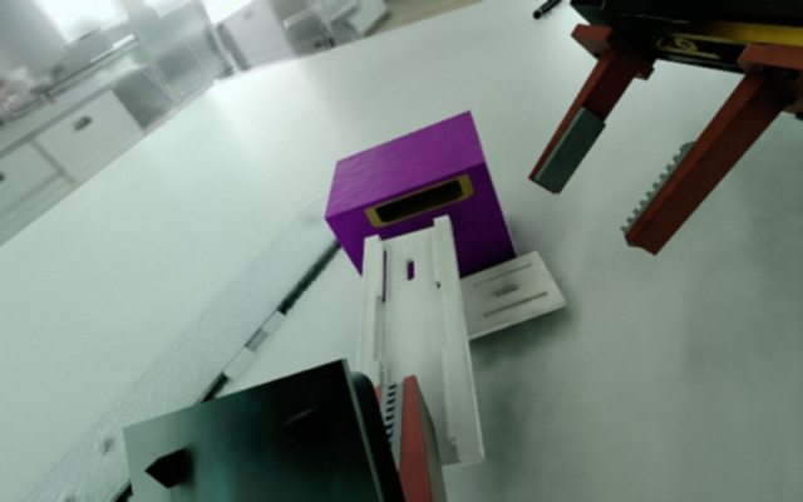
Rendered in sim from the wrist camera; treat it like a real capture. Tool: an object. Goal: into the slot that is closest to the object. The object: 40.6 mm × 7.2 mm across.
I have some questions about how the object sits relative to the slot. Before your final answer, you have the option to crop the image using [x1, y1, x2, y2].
[280, 160, 530, 410]
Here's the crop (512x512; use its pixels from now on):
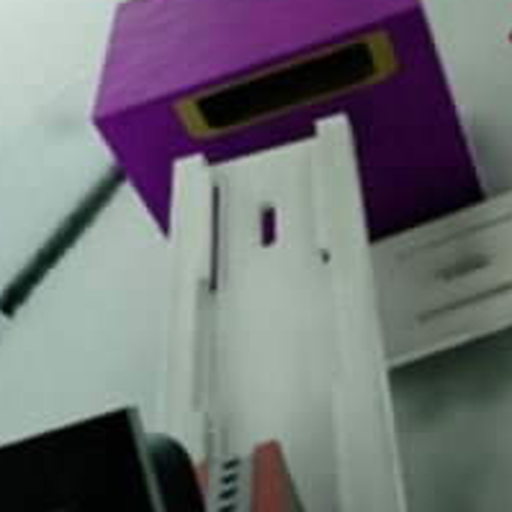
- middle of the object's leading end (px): [262, 147]
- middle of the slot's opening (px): [285, 88]
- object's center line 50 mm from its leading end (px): [268, 320]
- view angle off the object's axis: 41°
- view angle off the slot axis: 33°
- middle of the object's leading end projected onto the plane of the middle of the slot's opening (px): [261, 93]
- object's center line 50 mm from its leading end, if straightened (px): [265, 308]

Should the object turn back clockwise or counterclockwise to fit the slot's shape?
counterclockwise

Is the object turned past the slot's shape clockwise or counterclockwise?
clockwise

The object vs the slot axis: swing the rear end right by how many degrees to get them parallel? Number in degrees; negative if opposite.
0

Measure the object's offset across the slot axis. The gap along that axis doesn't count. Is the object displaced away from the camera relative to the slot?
Yes

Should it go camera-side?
Yes.

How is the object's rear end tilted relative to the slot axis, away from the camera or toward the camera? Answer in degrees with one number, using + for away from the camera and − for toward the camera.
4

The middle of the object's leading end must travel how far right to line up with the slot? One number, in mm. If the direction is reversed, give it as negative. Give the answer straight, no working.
5.9

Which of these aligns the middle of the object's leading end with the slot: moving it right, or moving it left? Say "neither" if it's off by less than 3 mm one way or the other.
right
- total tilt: 4°
